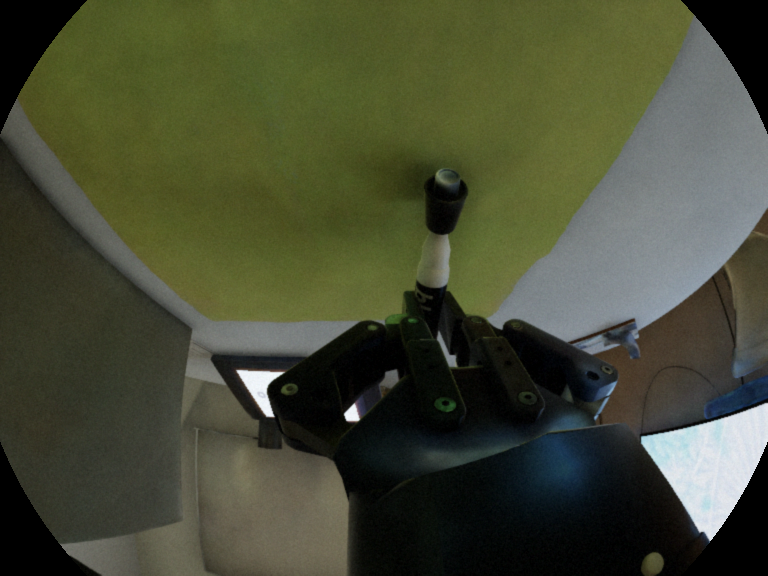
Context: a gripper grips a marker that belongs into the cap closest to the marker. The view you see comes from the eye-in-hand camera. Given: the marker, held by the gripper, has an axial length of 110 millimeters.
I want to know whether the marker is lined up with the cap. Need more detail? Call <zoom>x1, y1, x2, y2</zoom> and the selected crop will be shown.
<zoom>380, 190, 510, 320</zoom>
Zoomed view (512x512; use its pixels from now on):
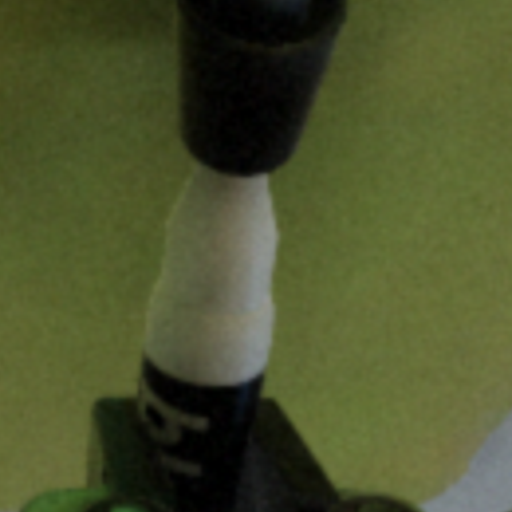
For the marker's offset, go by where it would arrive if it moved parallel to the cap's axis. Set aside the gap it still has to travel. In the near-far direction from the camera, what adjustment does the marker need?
Move it farther from the camera.
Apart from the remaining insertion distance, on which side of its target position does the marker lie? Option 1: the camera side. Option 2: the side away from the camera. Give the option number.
1
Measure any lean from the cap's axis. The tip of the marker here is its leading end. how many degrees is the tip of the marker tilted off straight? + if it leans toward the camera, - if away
-28°
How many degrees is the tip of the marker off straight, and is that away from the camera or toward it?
28°, away from the camera
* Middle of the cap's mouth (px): (238, 128)
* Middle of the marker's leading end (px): (231, 159)
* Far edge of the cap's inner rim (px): (246, 85)
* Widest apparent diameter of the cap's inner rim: 118 px
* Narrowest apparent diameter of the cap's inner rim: 89 px
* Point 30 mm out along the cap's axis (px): (215, 260)
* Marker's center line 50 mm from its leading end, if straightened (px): (196, 351)
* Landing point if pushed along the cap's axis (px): (234, 141)
